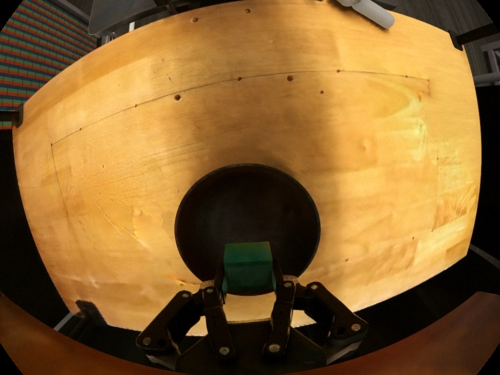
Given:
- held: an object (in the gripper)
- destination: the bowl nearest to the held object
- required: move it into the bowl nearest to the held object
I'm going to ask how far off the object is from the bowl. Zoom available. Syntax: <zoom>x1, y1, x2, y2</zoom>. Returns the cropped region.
<zoom>140, 100, 370, 330</zoom>
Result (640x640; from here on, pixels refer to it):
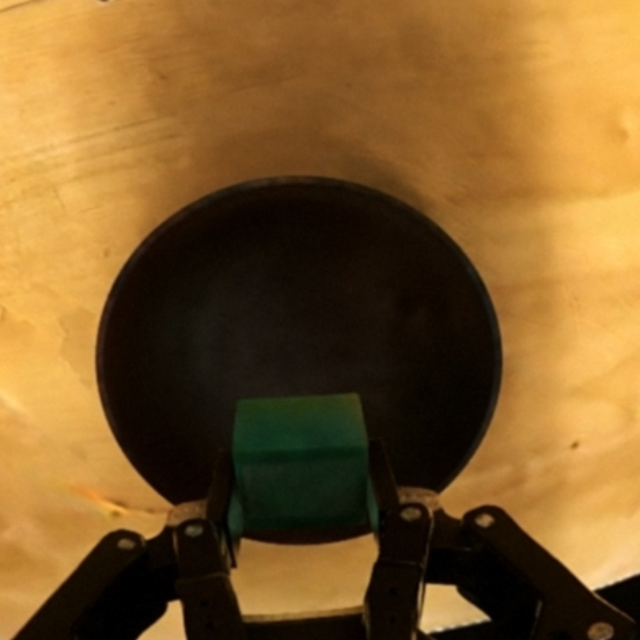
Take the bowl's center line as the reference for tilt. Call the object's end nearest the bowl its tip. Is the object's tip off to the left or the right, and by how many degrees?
The left, 2°
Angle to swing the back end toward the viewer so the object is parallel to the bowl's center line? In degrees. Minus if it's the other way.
+9
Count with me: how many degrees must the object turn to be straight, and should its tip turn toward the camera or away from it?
9 degrees, away from the camera.
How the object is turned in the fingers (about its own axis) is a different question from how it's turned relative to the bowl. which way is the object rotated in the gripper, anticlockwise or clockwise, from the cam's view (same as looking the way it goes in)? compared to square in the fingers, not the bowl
clockwise
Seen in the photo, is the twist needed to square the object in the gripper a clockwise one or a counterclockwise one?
It's a counterclockwise twist.
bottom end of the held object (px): (300, 437)
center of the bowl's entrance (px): (298, 389)
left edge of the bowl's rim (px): (103, 381)
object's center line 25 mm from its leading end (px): (302, 489)
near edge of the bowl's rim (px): (301, 184)
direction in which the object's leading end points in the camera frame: [-0.04, -0.35, 0.94]
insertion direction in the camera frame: [-0.01, -0.21, 0.98]
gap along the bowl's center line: 35.5 mm
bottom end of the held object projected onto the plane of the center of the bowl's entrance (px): (300, 391)
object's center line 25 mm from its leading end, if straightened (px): (300, 480)
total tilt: 9°
